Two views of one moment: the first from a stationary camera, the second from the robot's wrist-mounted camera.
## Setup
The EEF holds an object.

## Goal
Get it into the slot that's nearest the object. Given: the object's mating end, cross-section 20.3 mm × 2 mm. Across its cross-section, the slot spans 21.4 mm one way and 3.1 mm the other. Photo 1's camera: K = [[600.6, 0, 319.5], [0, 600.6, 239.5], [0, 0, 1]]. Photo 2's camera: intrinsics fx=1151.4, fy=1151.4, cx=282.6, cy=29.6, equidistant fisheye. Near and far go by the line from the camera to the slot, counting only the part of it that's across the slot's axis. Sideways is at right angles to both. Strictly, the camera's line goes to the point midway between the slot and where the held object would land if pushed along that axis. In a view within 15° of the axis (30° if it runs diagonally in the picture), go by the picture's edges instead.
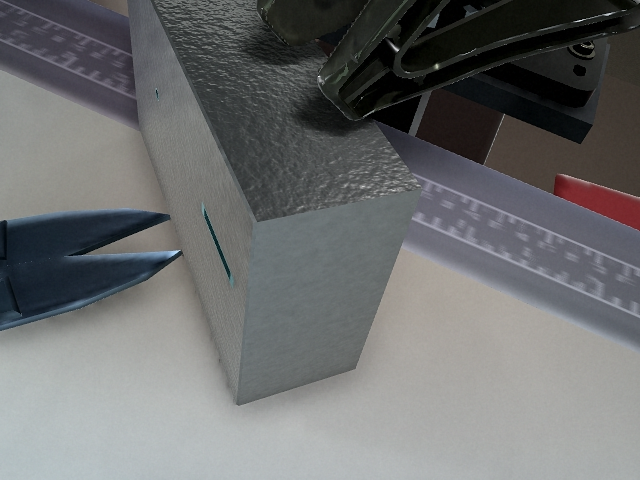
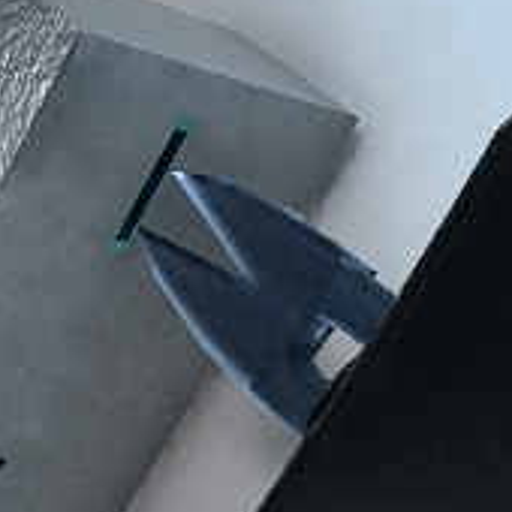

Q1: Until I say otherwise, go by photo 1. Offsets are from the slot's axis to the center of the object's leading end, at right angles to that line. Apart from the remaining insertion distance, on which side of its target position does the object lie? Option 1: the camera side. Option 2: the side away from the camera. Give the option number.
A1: 1
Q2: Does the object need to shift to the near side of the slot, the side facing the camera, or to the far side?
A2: far
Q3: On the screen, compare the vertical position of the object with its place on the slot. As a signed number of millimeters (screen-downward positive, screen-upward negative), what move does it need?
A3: +4 mm
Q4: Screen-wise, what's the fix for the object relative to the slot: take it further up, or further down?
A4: Take it further down on the screen.
